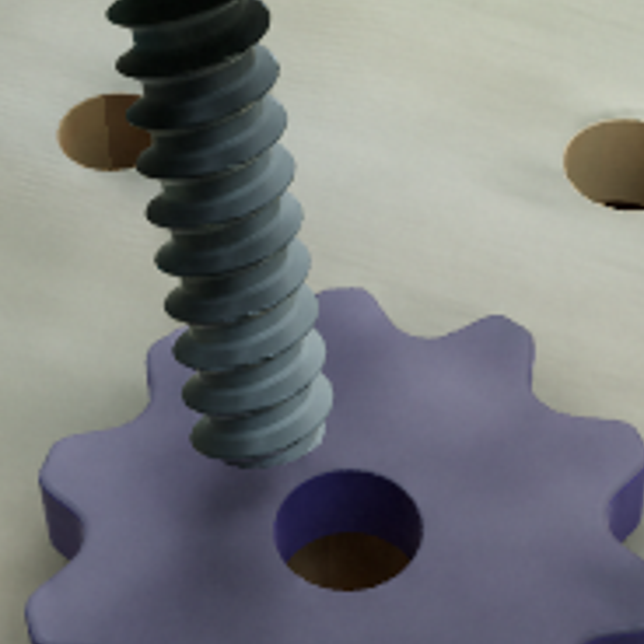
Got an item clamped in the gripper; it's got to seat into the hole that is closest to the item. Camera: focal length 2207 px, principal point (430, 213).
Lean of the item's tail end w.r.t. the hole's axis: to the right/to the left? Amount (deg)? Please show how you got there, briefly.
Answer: Lower end at (259, 440)
30 mm back along its center line: (196, 96)
If it were straight, that would be at (243, 172)
The difference has a component of 47.6 px to the left
At about 13.99 px/mm, that's 47.6 / 13.99 = 3.4 mm
Its tail end leans asin(3.4 / 30) = 7° that way, so its lower end points to the right
So: 7° left

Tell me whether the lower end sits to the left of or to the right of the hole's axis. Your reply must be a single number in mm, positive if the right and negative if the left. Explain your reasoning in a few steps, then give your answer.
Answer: Lower end at (259, 440), hole at (348, 528)
Gap along the axis ≈ 7.7 mm
Pushed straight in, it lands at (263, 499)
Its miss has a component of 83.6 px to the left
Scale that way ≈ 12.26 px/mm
Offset = 83.6 / 12.26 = 6.8 mm
So: -6.8

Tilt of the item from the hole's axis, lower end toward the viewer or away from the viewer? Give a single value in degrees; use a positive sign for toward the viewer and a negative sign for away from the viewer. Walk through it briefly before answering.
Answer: If it were straight, the item would be seen about 39° from end-on
It's seen about 59° from end-on
Its tail end leans 59 - 39 = 20° away from the viewer, so its lower end points toward the viewer
So: 20

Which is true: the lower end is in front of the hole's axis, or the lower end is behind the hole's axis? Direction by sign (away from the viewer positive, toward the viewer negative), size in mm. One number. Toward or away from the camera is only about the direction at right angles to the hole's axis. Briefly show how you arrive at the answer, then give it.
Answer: Lower end at (259, 440), hole at (348, 528)
Gap along the axis ≈ 7.7 mm
Pushed straight in, it lands at (263, 499)
Its miss has a component of 32.5 px away from the viewer
Scale that way ≈ 9.92 px/mm
Offset = 32.5 / 9.92 = 3.3 mm
So: 3.3
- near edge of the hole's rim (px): (351, 590)
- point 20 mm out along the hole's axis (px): (345, 368)
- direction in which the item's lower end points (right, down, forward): [0.12, 0.89, 0.44]
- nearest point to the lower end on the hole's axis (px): (347, 469)
